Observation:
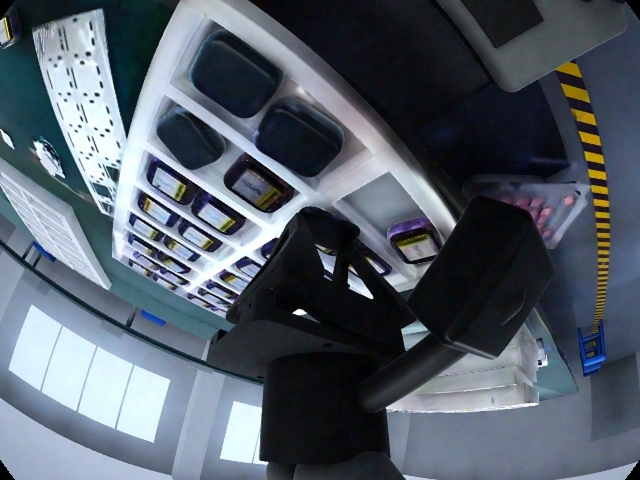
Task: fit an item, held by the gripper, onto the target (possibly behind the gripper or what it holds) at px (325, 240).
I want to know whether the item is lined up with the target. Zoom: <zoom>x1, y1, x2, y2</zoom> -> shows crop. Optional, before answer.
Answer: <zoom>290, 160, 390, 260</zoom>
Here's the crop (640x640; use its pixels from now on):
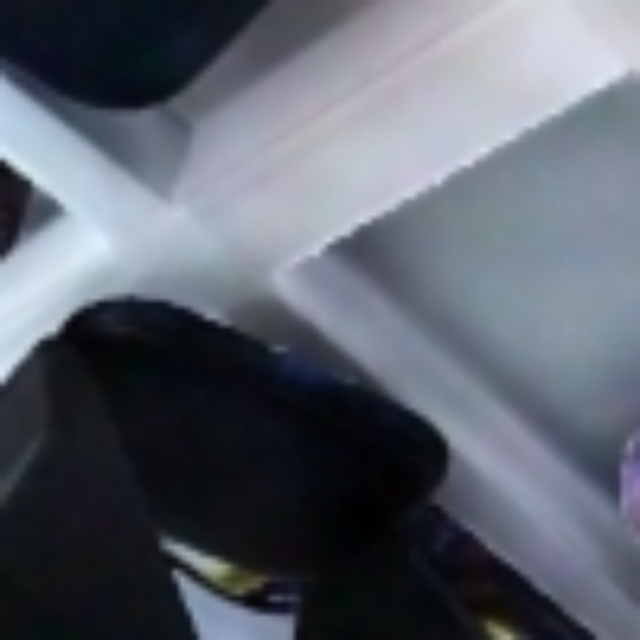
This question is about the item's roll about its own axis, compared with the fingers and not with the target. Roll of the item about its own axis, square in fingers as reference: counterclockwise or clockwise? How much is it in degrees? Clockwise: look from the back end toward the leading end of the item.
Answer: counterclockwise, 11 degrees
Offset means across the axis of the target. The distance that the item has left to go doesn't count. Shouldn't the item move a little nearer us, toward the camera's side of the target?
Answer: No
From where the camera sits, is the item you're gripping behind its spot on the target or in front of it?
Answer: In front
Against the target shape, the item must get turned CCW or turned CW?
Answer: CW
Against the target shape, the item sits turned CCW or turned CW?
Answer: CCW
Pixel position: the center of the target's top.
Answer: [225, 513]
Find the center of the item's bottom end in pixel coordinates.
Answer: [221, 445]
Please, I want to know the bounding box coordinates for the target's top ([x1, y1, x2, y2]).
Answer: [67, 409, 385, 602]
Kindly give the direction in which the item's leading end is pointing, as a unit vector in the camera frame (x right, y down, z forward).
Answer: [0.18, -0.82, 0.55]
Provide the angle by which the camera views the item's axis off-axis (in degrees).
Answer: 54 degrees
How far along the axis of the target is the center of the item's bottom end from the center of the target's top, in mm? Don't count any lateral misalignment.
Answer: 4.5 mm
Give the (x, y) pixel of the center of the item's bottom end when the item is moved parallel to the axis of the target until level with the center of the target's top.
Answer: [228, 415]
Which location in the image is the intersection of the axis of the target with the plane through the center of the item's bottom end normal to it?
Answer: [219, 542]
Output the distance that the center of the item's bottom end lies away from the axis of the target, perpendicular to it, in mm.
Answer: 19.1 mm
